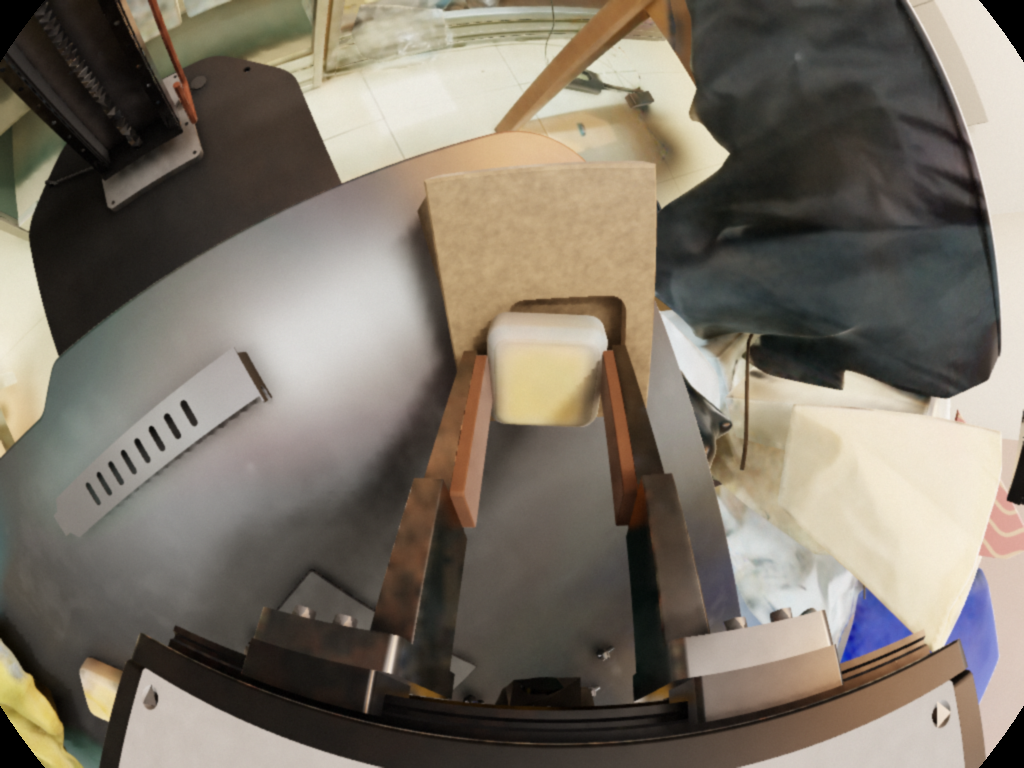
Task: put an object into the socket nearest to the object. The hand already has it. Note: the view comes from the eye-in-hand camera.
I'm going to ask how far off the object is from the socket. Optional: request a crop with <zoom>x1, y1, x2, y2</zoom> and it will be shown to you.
<zoom>380, 230, 670, 520</zoom>
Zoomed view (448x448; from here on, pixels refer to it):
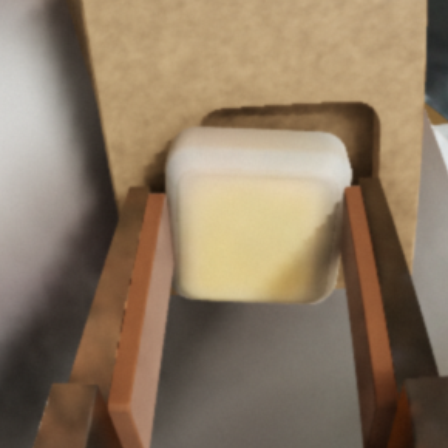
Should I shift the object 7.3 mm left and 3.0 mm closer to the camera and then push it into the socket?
No. That move goes the wrong way. Roll the object 6° counterclockwise, as seen from its back end. Shift the object 7.3 mm right and 3.0 mm closer to the camera. Then guide it straight in.
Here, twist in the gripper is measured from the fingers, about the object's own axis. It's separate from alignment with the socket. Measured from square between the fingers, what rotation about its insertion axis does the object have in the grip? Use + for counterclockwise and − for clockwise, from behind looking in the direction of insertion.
-6°
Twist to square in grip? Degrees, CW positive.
-6°
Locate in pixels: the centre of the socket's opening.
(291, 187)
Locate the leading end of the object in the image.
(255, 205)
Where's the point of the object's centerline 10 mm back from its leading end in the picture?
(255, 231)
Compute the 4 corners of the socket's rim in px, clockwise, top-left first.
(194, 109), (380, 100), (375, 257), (212, 264)
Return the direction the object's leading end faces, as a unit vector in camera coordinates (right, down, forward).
[0.08, -0.54, 0.84]
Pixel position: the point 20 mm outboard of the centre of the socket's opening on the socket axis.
(296, 242)
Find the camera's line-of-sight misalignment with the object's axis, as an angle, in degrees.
29°
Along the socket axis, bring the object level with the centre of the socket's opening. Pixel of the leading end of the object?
(255, 201)
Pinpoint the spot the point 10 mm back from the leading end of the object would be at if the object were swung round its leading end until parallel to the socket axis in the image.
(255, 231)
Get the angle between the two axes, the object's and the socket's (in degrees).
0°
